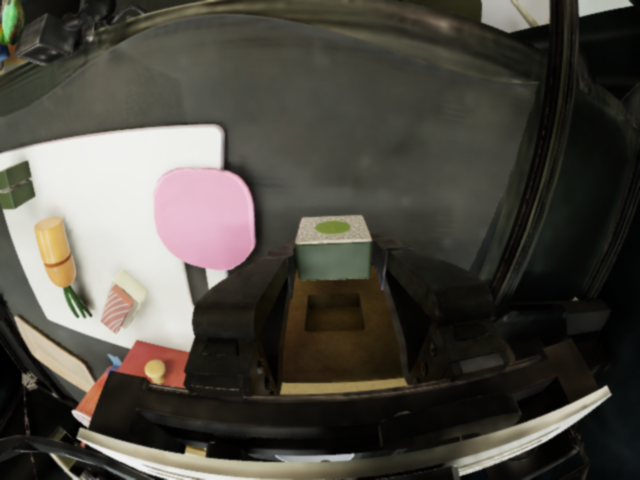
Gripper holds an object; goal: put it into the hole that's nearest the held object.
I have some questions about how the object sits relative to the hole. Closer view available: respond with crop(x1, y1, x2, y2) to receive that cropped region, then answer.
crop(220, 180, 430, 390)
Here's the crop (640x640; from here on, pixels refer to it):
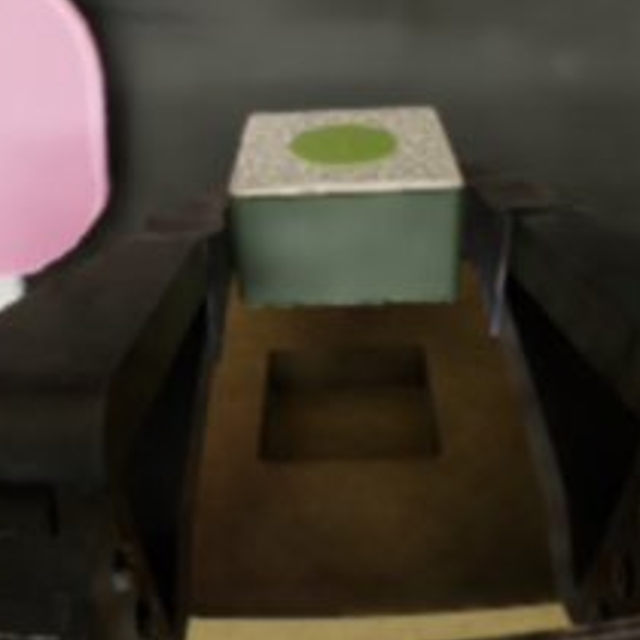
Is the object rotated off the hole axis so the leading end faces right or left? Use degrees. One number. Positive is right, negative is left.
-1
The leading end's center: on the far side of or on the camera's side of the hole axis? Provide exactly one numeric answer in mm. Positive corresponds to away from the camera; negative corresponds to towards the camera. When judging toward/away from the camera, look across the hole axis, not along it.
-8.7
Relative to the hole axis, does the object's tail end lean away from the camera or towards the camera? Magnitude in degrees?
towards, 1 degree
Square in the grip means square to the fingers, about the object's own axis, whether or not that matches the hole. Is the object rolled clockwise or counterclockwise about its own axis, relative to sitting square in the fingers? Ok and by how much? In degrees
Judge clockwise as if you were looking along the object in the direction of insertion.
clockwise, 1 degree
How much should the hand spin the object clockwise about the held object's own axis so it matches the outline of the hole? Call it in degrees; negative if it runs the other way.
0
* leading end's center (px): x=346, y=247
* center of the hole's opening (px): x=347, y=400
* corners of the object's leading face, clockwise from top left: x=252, y=201, x=435, y=195, x=461, y=301, x=238, y=309
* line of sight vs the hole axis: 48 degrees
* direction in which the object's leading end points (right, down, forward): [0.05, 0.88, 0.47]
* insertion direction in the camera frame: [0.06, 0.88, 0.46]
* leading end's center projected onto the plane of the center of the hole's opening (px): x=353, y=426
